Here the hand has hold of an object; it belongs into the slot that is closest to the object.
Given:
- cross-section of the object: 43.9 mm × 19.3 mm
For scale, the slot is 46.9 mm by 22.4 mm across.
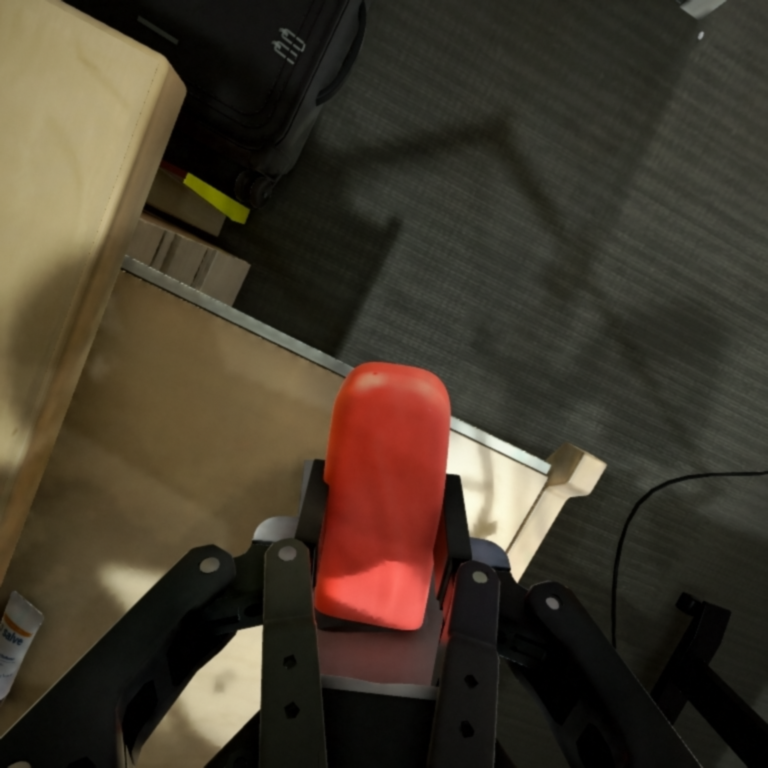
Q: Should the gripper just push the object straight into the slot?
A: No. Turn the object 12.0° anticlockwise, as seen from its rear end. Then guide it straight in.

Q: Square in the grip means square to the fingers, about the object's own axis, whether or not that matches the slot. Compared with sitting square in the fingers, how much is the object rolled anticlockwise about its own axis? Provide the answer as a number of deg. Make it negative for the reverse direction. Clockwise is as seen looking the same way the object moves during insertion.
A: -6.0

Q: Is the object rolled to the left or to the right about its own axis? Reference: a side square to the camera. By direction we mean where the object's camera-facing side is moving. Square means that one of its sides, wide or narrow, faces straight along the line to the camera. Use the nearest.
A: left
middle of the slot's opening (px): (369, 606)
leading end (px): (369, 602)
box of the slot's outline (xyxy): [311, 582, 427, 632]
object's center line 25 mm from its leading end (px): (374, 559)
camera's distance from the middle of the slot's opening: 20.9 cm
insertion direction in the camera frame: [-0.10, 0.87, 0.47]
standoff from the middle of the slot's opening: 3 mm
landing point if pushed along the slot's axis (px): (369, 606)
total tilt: 1.0°
